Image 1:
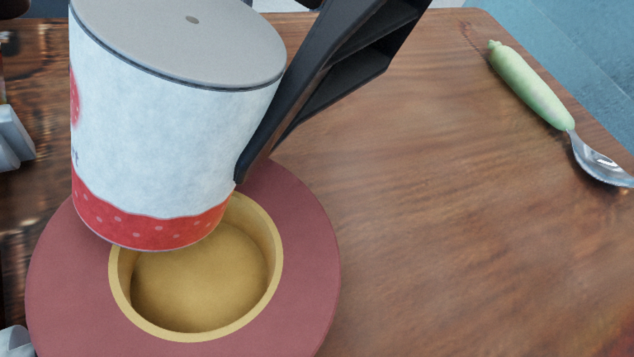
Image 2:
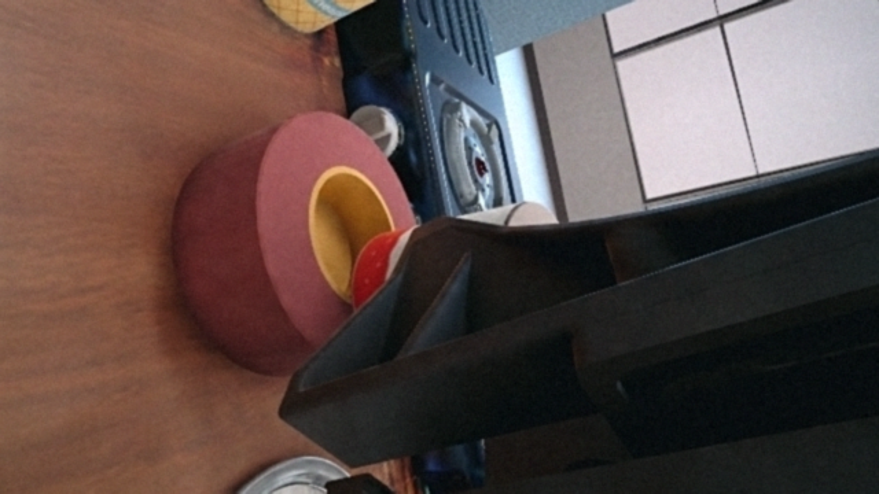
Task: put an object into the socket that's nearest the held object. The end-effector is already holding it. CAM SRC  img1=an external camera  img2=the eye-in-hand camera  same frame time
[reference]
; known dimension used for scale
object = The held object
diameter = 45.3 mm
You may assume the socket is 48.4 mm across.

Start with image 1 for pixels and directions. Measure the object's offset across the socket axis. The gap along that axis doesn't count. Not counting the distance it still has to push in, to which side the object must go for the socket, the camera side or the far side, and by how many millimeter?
To the camera side, 21.2 mm.

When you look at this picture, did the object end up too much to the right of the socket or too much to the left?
left

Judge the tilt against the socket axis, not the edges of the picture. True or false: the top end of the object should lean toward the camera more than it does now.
True

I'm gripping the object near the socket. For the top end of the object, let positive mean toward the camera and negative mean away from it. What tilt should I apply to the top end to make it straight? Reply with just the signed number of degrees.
5.1

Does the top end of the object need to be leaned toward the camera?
Yes

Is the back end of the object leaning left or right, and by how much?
Right, 13.1°
